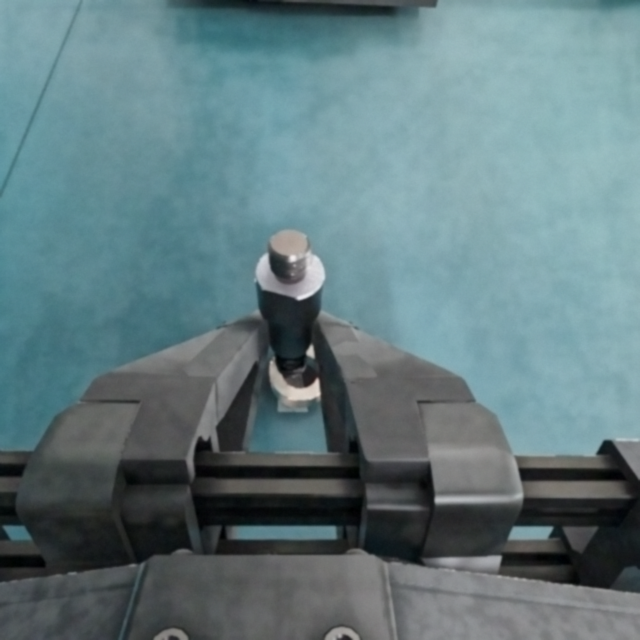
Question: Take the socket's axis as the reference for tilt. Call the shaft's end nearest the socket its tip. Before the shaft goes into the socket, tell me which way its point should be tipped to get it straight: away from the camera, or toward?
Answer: Away
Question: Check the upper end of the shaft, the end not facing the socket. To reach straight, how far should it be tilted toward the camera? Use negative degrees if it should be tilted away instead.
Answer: 6°
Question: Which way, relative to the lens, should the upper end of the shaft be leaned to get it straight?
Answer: Toward the lens
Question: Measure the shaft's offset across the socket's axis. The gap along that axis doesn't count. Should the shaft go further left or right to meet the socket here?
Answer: right
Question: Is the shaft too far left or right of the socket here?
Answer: left
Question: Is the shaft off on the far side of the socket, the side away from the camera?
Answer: No
